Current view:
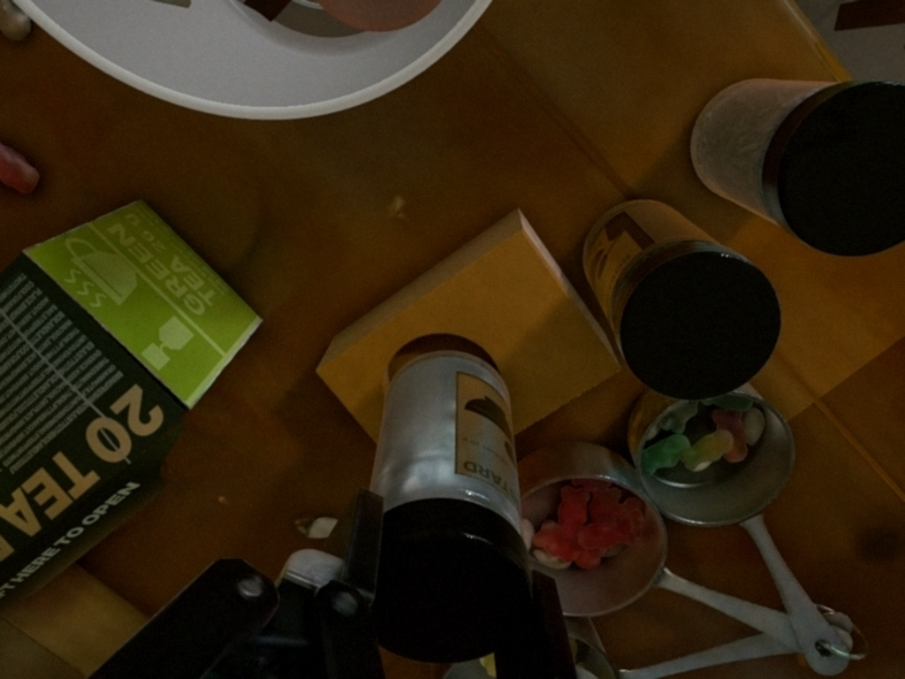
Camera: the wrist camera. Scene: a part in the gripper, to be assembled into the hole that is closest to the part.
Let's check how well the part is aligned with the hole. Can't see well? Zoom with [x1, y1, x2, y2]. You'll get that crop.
[270, 209, 740, 679]
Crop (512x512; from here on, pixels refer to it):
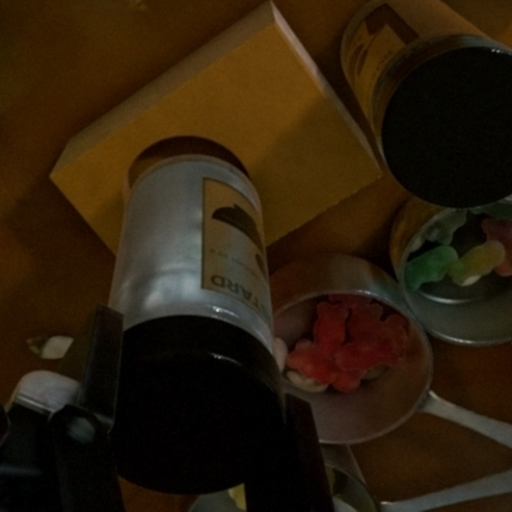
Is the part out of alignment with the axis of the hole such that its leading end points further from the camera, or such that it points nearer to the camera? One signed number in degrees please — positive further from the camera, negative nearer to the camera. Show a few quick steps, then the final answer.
Leading end at (193, 210)
50 mm back along its center line: (189, 312)
If it were straight, that would be at (184, 293)
The difference has a component of 18.8 px further from the camera
At about 3.25 px/mm, that's 18.8 / 3.25 = 5.8 mm
Its back end leans asin(5.8 / 50) = 7° that way, so its leading end points nearer to the camera
Answer: -7
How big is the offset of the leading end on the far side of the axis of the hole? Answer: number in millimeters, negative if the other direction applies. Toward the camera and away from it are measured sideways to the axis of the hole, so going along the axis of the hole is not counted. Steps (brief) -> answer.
Leading end at (193, 210), hole at (187, 196)
Gap along the axis ≈ 15.7 mm
Pushed straight in, it lands at (195, 190)
Its miss has a component of 6.6 px nearer to the camera
Scale that way ≈ 2.66 px/mm
Offset = 6.6 / 2.66 = 2.5 mm
Answer: -2.5
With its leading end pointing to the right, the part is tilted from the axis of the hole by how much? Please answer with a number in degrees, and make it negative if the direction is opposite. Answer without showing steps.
-2
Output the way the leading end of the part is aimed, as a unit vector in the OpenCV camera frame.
[0.01, -0.46, 0.89]
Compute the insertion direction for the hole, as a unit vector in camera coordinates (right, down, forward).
[0.04, -0.35, 0.93]
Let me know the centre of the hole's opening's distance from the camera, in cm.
26.8 cm
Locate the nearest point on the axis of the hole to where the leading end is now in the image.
(184, 216)
